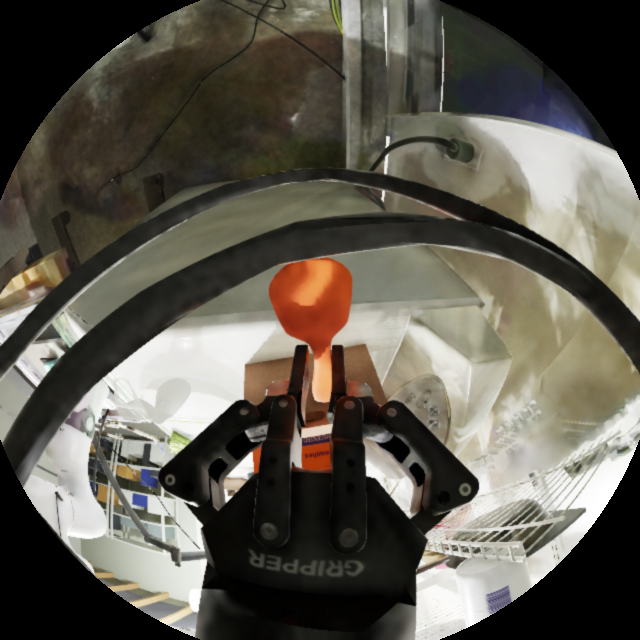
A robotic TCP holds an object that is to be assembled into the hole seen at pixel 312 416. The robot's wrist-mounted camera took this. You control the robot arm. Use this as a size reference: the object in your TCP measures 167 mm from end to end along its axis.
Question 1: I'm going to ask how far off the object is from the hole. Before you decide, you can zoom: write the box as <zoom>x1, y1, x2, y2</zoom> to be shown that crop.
<zoom>270, 320, 380, 430</zoom>
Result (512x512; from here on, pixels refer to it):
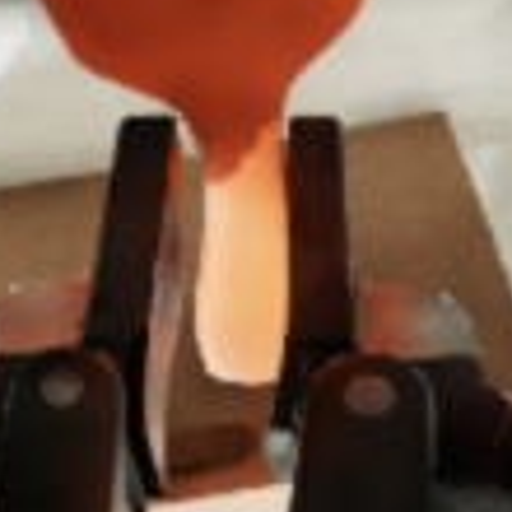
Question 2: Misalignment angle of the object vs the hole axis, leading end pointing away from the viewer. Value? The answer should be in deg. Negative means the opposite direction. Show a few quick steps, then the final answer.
If it were straight, the object would be seen about 26° from end-on
It's seen about 17° from end-on
Its tail end leans 26 - 17 = 9° toward the viewer, so its leading end points away from the viewer
So: 9
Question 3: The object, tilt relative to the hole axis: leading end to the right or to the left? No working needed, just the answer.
Right
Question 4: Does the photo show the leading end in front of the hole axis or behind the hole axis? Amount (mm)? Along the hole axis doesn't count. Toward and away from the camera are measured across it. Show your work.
Leading end at (263, 367), hole at (197, 451)
Gap along the axis ≈ 14.6 mm
Pushed straight in, it lands at (266, 396)
Its miss has a component of 42.7 px away from the viewer
Scale that way ≈ 4.14 px/mm
Offset = 42.7 / 4.14 = 10.3 mm
So: Behind, 10.3 mm
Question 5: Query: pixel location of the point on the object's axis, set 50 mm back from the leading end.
(250, 279)
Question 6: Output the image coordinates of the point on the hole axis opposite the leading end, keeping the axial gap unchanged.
(190, 424)
